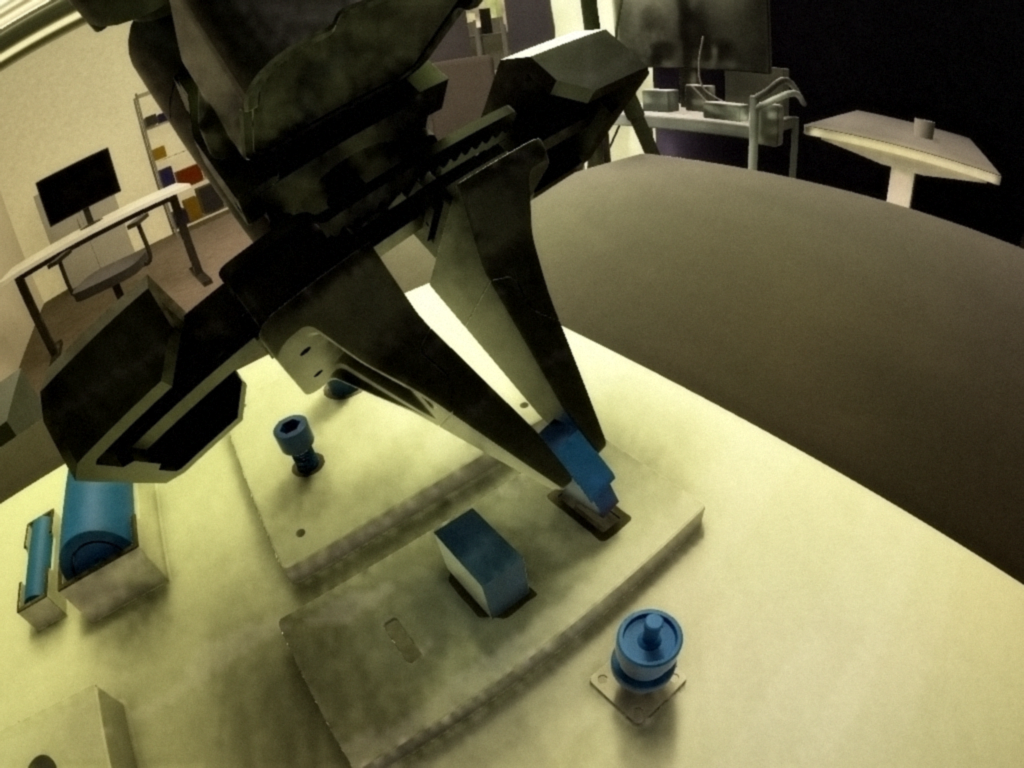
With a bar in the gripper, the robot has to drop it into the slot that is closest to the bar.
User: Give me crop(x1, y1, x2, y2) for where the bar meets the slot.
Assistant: crop(510, 410, 690, 590)
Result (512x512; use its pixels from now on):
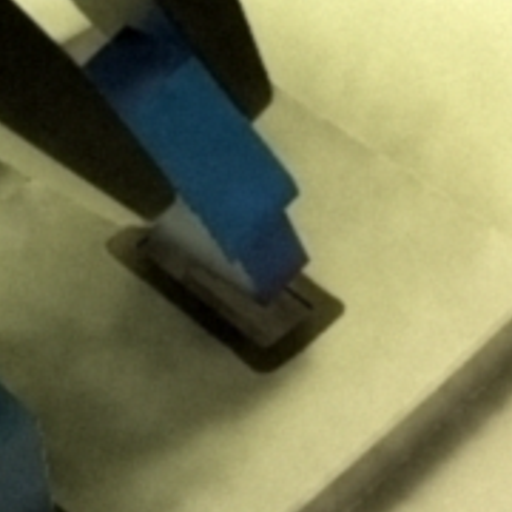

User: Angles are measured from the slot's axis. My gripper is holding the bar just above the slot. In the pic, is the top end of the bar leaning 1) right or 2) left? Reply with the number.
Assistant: 2

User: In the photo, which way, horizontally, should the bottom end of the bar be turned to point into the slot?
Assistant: Left

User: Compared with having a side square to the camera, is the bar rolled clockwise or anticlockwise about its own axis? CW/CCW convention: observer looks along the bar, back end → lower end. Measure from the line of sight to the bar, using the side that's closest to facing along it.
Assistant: anticlockwise

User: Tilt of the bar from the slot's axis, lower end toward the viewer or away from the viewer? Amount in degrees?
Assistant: 0°

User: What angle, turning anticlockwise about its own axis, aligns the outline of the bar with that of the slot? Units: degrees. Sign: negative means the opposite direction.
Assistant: 0
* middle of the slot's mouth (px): (223, 276)
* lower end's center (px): (225, 248)
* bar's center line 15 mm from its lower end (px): (170, 151)
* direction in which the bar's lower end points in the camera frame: [0.44, 0.75, 0.50]
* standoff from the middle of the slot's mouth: 3.8 mm
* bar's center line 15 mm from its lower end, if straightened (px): (224, 143)
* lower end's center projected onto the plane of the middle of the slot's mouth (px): (225, 272)
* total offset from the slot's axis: 0.6 mm
